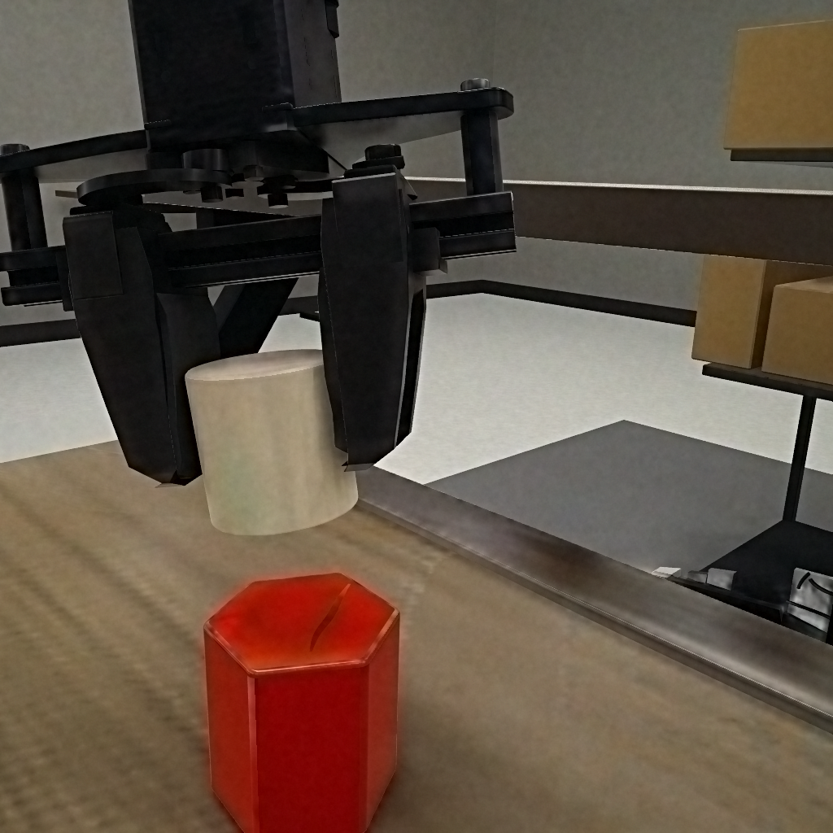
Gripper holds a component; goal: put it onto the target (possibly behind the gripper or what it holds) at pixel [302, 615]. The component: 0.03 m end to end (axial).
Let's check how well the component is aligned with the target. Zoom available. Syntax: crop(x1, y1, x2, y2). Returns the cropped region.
crop(80, 320, 520, 760)
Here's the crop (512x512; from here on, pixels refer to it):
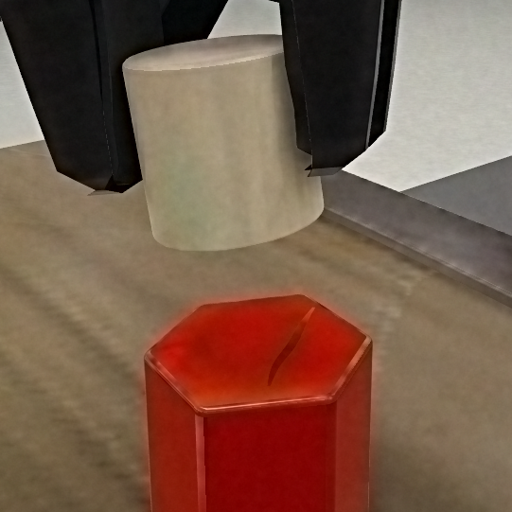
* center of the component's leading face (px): (239, 219)
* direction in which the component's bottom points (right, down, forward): [0.11, 0.97, 0.23]

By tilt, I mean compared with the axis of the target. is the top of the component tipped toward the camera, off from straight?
no

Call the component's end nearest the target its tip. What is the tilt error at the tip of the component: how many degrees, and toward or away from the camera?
4° toward the camera
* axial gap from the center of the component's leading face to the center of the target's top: 25.0 mm

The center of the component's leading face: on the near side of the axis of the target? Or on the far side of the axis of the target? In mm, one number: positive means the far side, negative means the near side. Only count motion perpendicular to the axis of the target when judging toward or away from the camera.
-1.2

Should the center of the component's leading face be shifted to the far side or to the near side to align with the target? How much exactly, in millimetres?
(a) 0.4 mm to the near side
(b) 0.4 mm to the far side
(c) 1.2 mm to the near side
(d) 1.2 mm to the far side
d
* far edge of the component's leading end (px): (240, 194)
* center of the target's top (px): (259, 344)

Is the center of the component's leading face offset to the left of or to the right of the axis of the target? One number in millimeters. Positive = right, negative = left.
-3.0

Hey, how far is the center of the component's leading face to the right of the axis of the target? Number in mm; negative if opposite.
-3.0
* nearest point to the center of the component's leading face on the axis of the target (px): (257, 216)
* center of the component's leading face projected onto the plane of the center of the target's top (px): (242, 348)

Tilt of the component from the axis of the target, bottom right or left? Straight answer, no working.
right
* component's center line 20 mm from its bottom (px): (221, 107)
